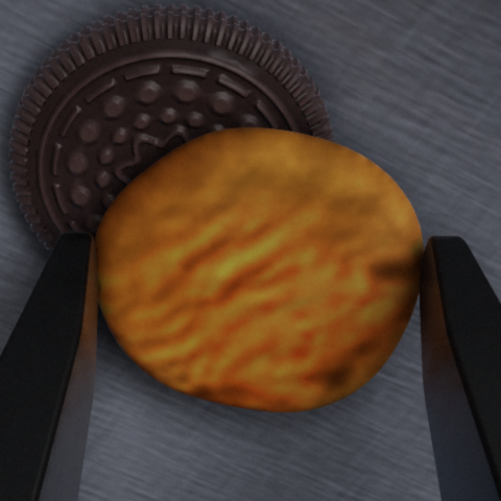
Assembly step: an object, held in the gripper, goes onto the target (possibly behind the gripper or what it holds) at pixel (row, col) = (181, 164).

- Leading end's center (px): [257, 265]
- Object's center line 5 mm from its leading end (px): [258, 286]
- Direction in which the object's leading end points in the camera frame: [0.06, -0.44, 0.90]
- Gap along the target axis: 0.0010 m
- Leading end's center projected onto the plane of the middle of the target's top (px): [257, 261]
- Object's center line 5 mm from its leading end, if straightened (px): [259, 286]
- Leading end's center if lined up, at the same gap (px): [163, 185]

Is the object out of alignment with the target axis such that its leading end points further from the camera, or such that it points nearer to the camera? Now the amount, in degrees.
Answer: 0°

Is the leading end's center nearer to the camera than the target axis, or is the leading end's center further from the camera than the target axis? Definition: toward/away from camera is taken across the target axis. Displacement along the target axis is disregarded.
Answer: Further

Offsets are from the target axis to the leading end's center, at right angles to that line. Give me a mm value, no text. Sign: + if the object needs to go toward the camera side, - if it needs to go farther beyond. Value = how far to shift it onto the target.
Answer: 12.7

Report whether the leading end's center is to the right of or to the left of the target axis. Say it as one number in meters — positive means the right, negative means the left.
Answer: 0.0123

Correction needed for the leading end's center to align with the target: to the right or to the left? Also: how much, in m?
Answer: Left, 0.0123 m

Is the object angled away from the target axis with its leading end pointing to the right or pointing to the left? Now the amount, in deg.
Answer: Right, 1°

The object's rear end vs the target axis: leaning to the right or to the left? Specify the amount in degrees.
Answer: Left, 1°
